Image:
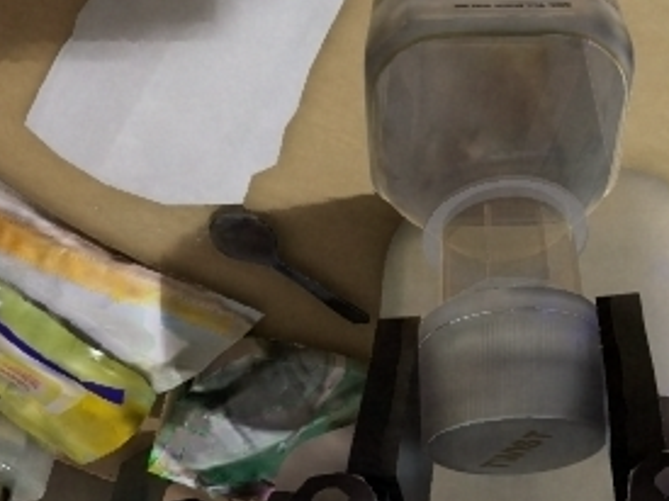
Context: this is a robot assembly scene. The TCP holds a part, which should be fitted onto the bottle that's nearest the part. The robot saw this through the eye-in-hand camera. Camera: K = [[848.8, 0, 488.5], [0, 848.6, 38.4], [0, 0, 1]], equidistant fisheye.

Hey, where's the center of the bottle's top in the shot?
[510, 322]
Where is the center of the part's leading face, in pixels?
[509, 331]
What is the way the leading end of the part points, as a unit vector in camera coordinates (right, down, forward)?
[-0.04, -0.69, 0.73]
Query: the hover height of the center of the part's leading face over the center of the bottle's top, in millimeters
4.7
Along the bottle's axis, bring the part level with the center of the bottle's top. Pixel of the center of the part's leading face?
[508, 310]
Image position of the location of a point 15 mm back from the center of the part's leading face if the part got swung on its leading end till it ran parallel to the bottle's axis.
[514, 405]
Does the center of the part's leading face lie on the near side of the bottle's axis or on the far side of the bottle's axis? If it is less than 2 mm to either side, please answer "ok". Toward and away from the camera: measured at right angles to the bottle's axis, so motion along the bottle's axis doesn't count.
Near side
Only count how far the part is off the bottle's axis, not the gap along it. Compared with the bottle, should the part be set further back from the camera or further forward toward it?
Further back
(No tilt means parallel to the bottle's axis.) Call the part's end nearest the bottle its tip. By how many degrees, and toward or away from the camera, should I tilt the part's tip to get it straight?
10 degrees, away from the camera.
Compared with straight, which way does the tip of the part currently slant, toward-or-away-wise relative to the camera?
Toward the camera
